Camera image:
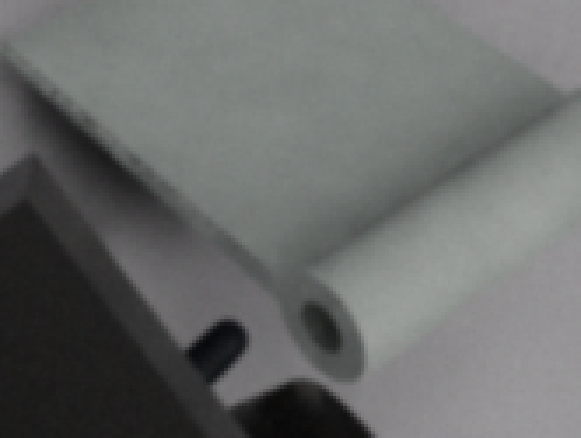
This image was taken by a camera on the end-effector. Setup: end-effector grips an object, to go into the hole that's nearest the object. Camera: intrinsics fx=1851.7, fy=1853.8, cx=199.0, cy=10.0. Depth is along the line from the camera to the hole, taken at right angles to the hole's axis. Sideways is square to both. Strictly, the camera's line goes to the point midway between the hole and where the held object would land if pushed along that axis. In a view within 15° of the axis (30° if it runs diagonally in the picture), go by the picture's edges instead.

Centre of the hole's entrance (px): (321, 327)
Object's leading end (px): (241, 326)
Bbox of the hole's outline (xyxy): [301, 302, 341, 353]
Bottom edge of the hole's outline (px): (337, 352)
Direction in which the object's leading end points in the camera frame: [0.72, -0.64, 0.27]
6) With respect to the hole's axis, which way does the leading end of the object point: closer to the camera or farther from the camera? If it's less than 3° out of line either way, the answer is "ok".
Closer
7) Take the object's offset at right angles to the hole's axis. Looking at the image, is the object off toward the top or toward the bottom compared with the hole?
It's off toward the top of the image.
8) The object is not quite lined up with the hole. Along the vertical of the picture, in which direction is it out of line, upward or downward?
Upward
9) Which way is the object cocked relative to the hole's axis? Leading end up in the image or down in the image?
Up
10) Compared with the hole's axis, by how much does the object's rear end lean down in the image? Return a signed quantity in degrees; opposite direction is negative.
+11
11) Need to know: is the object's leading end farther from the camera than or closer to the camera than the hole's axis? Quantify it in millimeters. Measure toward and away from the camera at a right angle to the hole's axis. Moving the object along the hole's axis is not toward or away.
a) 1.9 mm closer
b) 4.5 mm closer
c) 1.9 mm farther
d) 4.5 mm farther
b
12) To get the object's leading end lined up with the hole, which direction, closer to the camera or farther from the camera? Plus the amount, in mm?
4.5 mm farther
